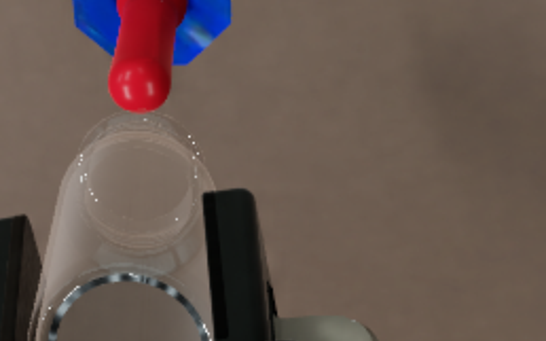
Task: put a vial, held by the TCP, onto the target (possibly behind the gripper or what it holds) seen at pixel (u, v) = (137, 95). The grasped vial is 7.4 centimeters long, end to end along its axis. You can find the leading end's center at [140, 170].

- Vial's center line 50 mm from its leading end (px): [132, 285]
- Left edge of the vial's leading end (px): [75, 159]
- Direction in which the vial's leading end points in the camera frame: [0.13, -0.17, 0.98]
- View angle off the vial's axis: 20°
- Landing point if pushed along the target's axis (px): [151, 88]

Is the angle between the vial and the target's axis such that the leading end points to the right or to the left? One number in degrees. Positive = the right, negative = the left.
-1

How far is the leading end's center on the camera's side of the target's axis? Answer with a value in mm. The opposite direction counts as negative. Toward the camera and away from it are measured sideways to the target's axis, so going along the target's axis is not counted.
2.2

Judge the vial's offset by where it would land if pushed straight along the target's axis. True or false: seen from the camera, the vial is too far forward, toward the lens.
True

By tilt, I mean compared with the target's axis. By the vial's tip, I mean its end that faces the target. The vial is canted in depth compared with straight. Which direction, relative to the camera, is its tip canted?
Away from the camera

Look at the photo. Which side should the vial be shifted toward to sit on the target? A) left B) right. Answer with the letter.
A

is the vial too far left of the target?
no
